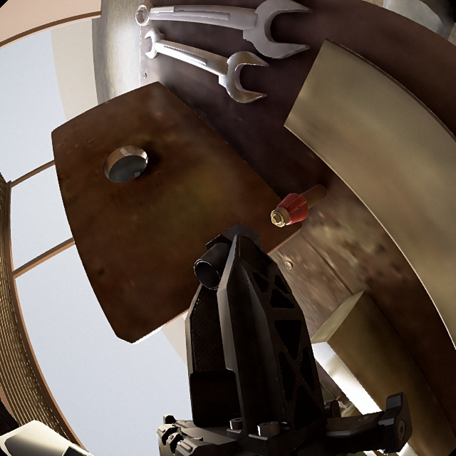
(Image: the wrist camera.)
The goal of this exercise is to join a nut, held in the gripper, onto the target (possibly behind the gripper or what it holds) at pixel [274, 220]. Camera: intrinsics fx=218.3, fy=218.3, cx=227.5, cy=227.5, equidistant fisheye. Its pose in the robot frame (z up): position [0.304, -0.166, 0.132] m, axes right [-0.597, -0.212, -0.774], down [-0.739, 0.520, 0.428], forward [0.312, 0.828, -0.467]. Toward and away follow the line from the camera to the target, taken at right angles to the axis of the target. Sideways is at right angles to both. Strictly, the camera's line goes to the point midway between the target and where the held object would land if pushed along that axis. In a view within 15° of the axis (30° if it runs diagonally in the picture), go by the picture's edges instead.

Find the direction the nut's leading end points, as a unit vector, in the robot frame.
[0.18, 0.32, -0.93]

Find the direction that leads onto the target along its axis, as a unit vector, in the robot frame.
[0.00, 0.00, -1.00]

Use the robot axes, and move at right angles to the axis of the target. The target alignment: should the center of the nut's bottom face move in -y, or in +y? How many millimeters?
-y, 1 mm

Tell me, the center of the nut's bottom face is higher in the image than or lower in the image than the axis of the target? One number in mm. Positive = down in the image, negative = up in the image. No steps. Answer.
2

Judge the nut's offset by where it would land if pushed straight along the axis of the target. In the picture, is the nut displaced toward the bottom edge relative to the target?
Yes

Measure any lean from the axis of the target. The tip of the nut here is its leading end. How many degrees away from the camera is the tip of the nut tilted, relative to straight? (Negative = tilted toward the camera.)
21°

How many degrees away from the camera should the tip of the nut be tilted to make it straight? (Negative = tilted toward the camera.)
-21°

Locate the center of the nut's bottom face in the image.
(243, 244)

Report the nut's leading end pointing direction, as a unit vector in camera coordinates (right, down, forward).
[0.55, -0.37, 0.75]

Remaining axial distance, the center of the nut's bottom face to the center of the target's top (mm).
25 mm

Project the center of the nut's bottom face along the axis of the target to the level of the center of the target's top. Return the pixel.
(275, 224)

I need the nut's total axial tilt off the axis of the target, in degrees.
21°
